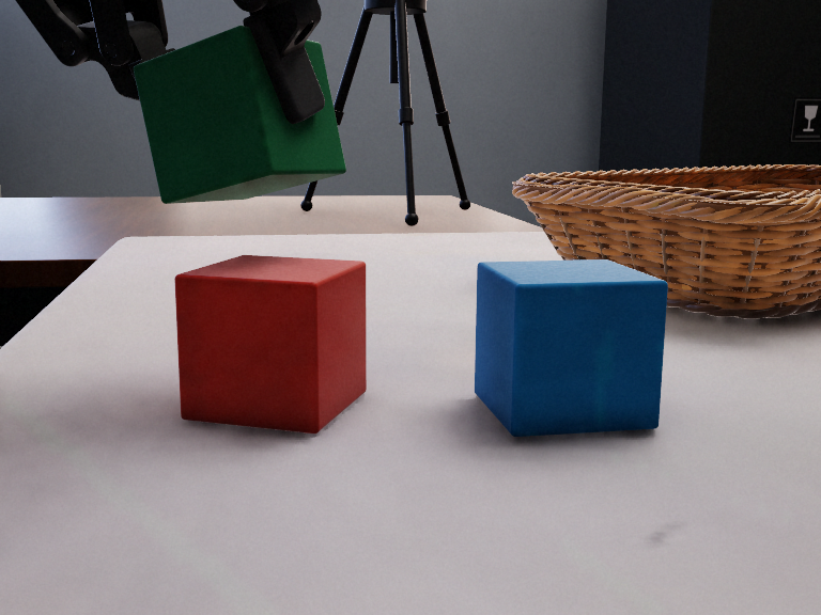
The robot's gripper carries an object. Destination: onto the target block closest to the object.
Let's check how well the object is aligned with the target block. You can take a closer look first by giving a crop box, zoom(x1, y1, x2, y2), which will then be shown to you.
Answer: zoom(90, 0, 450, 360)
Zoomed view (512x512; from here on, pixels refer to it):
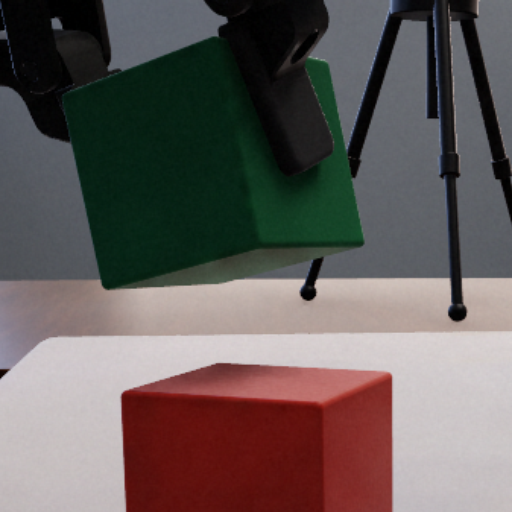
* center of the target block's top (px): (263, 380)
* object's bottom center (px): (237, 268)
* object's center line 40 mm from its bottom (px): (205, 114)
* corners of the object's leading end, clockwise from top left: (100, 291), (259, 247), (367, 246), (220, 284)
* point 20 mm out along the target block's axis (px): (261, 296)
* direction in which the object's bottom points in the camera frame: [0.20, 0.98, 0.05]
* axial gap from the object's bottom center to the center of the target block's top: 24.7 mm
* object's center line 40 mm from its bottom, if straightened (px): (233, 108)
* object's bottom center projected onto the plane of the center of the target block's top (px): (240, 363)
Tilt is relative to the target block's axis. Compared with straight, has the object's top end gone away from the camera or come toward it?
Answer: Away
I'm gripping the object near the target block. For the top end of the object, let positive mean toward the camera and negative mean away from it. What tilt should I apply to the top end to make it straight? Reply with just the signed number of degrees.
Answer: 10
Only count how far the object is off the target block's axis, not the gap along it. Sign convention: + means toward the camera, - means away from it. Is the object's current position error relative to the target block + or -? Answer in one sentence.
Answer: The error is -.
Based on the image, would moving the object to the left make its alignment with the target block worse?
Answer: Yes
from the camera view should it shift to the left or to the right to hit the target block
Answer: to the right
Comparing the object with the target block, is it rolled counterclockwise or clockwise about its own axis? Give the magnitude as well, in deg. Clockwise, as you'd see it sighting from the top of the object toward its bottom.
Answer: clockwise, 11°
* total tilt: 14°
